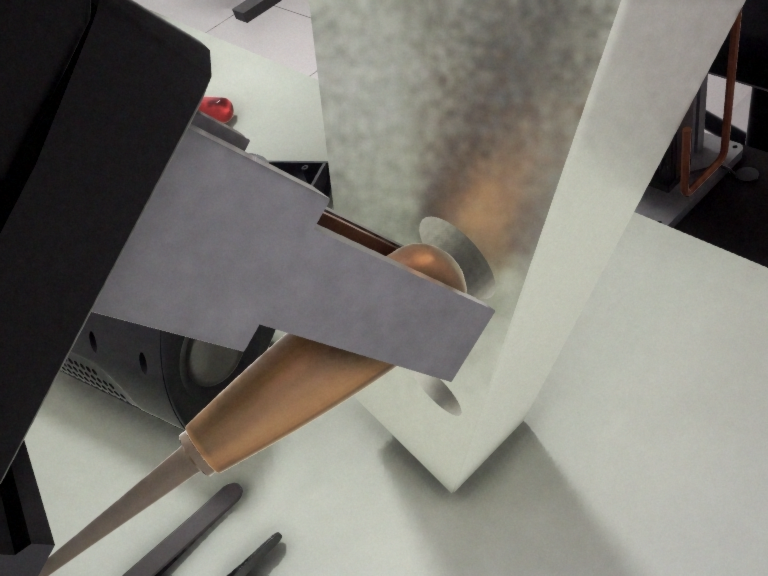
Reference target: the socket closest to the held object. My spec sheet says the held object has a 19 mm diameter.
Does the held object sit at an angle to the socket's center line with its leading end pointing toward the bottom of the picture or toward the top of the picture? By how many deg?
5 degrees down

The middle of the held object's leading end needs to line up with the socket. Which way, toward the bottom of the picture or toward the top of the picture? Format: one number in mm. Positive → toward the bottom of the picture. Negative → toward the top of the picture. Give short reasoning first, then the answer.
Leading end at (454, 263), socket at (456, 258)
Gap along the axis ≈ 1.2 mm
Pushed straight in, it lands at (458, 260)
Its miss has a component of 2.9 px toward the bottom of the picture
Scale that way ≈ 4.93 px/mm
Offset = 2.9 / 4.93 = 0.6 mm
So: -0.6

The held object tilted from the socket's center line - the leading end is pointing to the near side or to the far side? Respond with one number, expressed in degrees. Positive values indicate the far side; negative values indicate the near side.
-6

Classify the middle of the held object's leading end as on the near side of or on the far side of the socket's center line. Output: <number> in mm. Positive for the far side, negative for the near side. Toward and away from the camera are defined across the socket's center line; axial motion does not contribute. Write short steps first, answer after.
Leading end at (454, 263), socket at (456, 258)
Gap along the axis ≈ 1.2 mm
Pushed straight in, it lands at (458, 260)
Its miss has a component of 0.4 px to the near side
Scale that way ≈ 2.04 px/mm
Offset = 0.4 / 2.04 = 0.2 mm
So: -0.2
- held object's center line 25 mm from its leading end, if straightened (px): (365, 343)
